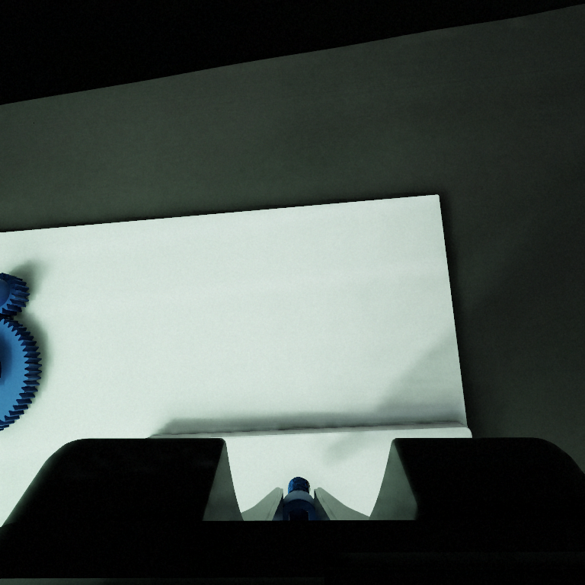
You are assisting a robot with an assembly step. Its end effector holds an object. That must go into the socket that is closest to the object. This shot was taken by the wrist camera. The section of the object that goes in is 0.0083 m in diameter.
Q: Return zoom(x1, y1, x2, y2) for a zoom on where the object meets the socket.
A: zoom(240, 430, 350, 540)
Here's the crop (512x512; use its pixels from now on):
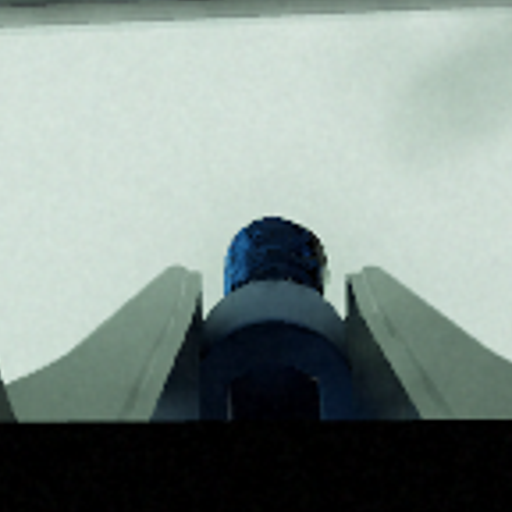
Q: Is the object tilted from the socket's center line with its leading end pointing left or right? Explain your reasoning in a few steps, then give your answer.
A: Leading end at (272,263)
20 mm back along its center line: (271,361)
If it were straight, that would be at (251,335)
The difference has a component of 20.6 px right
At about 13.14 px/mm, that's 20.6 / 13.14 = 1.6 mm
Its back end leans asin(1.6 / 20) = 5° that way, so its leading end points left
Answer: left
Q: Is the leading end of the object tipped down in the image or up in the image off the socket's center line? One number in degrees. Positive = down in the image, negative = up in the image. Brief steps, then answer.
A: Leading end at (272,263)
20 mm back along its center line: (271,361)
If it were straight, that would be at (251,335)
The difference has a component of 26.1 px down in the image
At about 14.15 px/mm, that's 26.1 / 14.15 = 1.8 mm
Its back end leans asin(1.8 / 20) = 5° that way, so its leading end points up in the image
Answer: -5
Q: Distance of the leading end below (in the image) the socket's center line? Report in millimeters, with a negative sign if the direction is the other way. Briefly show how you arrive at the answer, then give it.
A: Leading end at (272,263), socket at (280,271)
Gap along the axis ≈ 15.6 mm
Pushed straight in, it lands at (286,217)
Its miss has a component of 53.4 px up in the image
Scale that way ≈ 11.39 px/mm
Offset = 53.4 / 11.39 = 4.7 mm
Answer: -4.7
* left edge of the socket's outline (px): (232,269)
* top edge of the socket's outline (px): (280,219)
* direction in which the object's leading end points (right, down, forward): [0.02, 0.09, 1.00]
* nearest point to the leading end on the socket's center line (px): (266,321)
